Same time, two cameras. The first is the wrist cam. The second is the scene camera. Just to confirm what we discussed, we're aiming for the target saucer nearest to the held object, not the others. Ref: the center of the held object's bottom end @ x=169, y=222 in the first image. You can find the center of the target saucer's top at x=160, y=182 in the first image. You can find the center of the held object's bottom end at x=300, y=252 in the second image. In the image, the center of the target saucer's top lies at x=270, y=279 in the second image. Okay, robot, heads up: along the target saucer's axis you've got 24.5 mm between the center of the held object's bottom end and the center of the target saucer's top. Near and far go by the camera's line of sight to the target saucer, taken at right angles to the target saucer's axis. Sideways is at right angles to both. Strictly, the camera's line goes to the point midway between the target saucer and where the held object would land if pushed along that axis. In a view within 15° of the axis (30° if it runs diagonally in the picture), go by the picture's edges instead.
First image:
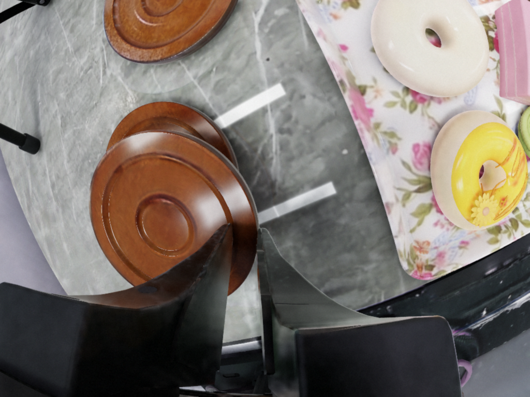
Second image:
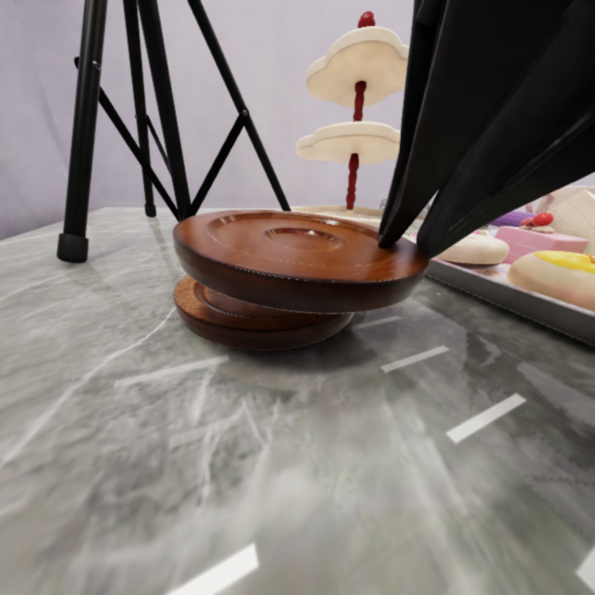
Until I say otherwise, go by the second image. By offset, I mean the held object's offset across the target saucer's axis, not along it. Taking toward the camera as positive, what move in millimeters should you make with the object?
-20.9 mm
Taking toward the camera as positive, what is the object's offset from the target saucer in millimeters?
20.9 mm
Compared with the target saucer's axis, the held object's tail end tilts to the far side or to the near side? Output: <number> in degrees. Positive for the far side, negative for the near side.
-2.7
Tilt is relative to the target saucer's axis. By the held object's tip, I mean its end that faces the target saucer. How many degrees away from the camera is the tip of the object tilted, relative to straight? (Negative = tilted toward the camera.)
2.7°
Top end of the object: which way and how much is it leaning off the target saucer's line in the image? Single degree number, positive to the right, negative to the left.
3.2°
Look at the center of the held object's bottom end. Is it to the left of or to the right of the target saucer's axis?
right
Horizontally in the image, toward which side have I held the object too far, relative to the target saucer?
The right.
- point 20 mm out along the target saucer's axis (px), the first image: x=144, y=189
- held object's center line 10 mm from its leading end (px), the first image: x=161, y=229
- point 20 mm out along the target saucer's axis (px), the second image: x=270, y=249
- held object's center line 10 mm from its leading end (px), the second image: x=303, y=232
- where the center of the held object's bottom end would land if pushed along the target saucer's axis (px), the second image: x=298, y=294
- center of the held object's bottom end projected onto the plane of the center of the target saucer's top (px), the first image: x=186, y=210
